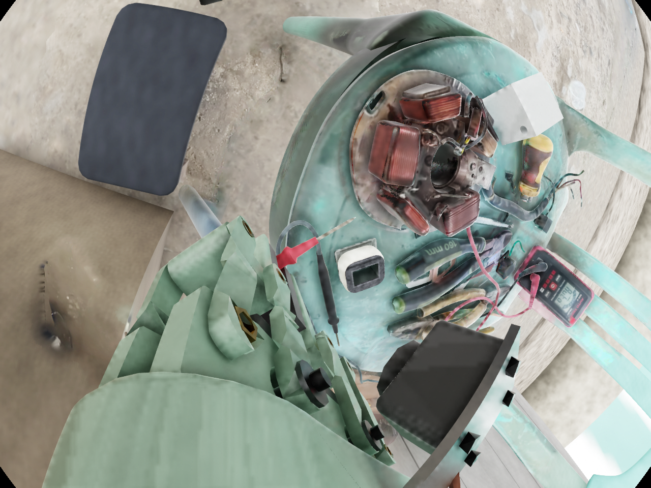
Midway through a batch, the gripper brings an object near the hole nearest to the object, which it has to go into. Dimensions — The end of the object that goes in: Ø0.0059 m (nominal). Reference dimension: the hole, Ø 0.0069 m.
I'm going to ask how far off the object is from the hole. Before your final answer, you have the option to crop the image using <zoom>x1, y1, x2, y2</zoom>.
<zoom>300, 0, 610, 310</zoom>
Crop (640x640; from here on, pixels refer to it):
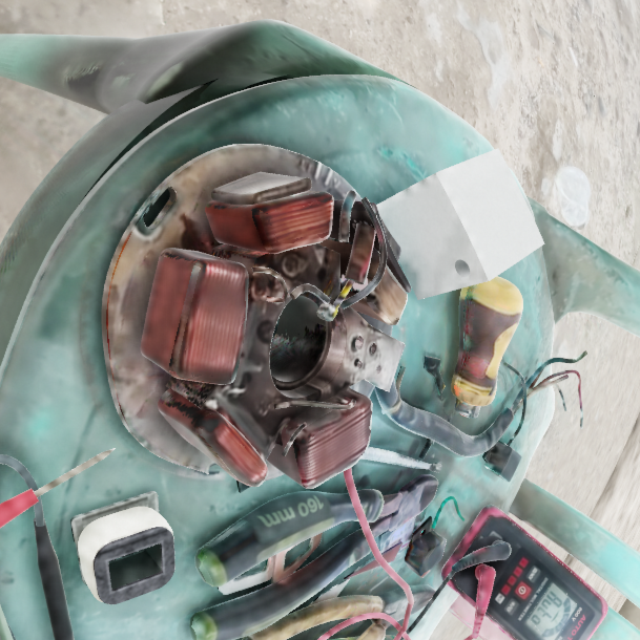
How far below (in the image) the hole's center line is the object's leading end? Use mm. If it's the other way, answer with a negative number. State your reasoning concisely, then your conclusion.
Leading end at (116, 447), hole at (462, 268)
Gap along the axis ≈ 145.7 mm
Pushed straight in, it lands at (458, 249)
Its miss has a component of 18.8 px up in the image
Scale that way ≈ 2.85 px/mm
Offset = 18.8 / 2.85 = 6.6 mm
So: -6.6
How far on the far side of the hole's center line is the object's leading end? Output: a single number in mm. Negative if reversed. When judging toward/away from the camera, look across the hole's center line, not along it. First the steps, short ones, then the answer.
Leading end at (116, 447), hole at (462, 268)
Gap along the axis ≈ 145.7 mm
Pushed straight in, it lands at (458, 249)
Its miss has a component of 6.5 px towards the camera
Scale that way ≈ 1.93 px/mm
Offset = 6.5 / 1.93 = 3.4 mm
So: -3.4
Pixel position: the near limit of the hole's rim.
(468, 265)
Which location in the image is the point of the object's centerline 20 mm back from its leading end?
(48, 486)
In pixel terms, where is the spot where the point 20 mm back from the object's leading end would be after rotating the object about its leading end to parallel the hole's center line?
(49, 487)
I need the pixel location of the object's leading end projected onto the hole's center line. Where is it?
(127, 470)
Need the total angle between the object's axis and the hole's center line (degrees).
1
